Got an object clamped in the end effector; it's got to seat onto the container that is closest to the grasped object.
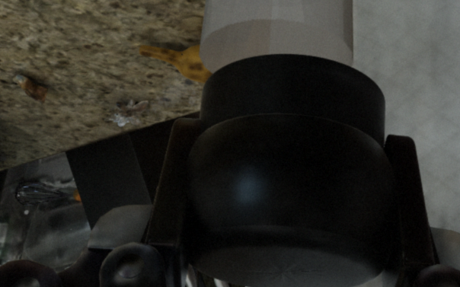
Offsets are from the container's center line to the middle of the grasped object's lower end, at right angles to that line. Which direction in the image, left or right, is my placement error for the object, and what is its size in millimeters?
Right, 5.1 mm
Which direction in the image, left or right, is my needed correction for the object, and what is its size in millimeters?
Left, 5.1 mm
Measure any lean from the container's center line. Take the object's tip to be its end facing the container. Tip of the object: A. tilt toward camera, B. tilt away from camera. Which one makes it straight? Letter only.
A
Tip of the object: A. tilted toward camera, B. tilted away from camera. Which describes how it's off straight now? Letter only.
B
